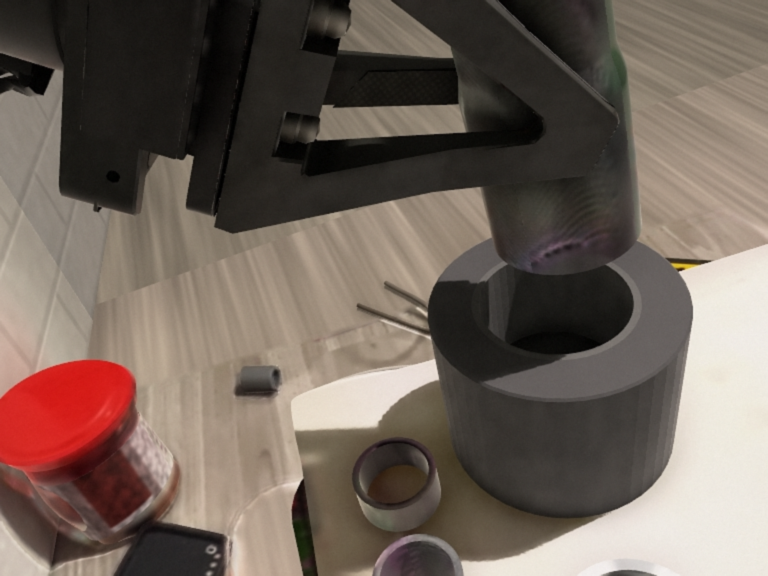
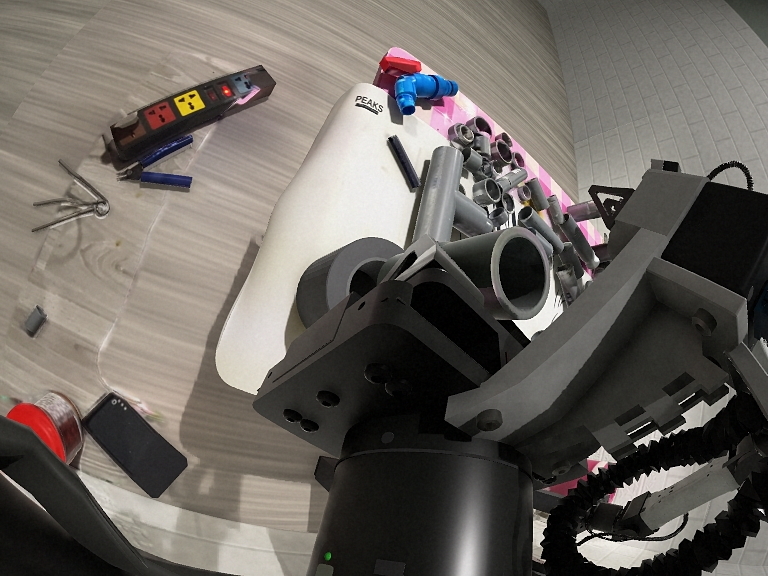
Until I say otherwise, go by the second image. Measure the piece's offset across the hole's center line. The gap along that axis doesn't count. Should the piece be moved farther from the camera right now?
No
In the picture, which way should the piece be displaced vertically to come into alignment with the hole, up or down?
Down
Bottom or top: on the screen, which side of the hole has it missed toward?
top
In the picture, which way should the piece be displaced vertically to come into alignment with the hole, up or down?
Down
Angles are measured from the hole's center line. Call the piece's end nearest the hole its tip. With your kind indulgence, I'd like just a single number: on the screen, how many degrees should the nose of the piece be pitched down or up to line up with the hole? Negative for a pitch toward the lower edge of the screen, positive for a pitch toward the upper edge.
-2°
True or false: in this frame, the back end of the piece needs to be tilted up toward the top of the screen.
True
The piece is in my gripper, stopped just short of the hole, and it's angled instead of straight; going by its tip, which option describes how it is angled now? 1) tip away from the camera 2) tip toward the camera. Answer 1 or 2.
1
